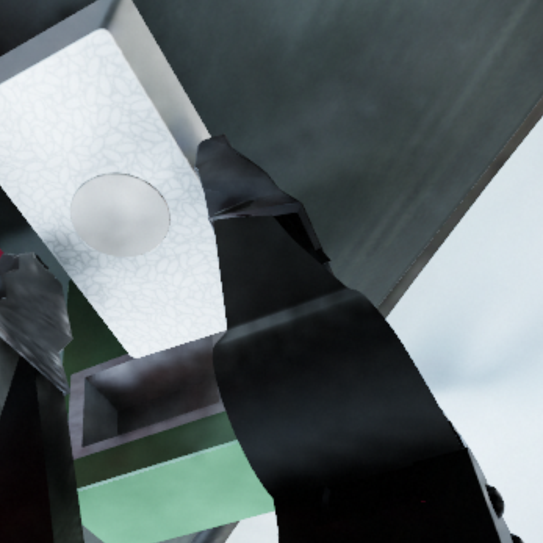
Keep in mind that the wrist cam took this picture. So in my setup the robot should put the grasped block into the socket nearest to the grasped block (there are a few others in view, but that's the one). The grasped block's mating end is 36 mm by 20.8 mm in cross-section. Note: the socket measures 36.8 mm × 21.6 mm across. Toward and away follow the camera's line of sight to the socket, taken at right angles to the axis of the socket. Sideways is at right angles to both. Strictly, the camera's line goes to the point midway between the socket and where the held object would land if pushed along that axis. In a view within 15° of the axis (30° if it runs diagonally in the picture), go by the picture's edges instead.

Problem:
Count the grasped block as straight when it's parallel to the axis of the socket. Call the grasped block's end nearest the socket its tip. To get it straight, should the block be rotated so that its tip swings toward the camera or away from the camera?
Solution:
Away from the camera
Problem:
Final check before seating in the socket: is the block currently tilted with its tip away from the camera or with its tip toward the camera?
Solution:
It is tilted with its tip 8.4° toward the camera.
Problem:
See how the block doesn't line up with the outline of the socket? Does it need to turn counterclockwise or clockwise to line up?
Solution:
counterclockwise
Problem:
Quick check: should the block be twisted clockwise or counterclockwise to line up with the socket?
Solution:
counterclockwise
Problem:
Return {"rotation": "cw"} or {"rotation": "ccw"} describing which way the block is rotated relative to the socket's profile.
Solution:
{"rotation": "cw"}
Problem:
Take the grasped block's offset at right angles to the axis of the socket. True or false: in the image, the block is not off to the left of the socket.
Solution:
True
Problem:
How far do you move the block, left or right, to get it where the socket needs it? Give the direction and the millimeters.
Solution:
23 mm left
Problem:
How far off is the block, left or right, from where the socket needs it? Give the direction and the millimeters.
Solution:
23 mm right
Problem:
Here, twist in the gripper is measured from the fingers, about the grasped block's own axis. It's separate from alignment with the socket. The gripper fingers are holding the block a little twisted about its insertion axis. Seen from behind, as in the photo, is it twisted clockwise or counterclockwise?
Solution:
Clockwise
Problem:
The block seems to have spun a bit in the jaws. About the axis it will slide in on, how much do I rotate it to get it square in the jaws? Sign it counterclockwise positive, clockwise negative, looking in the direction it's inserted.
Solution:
5.9°
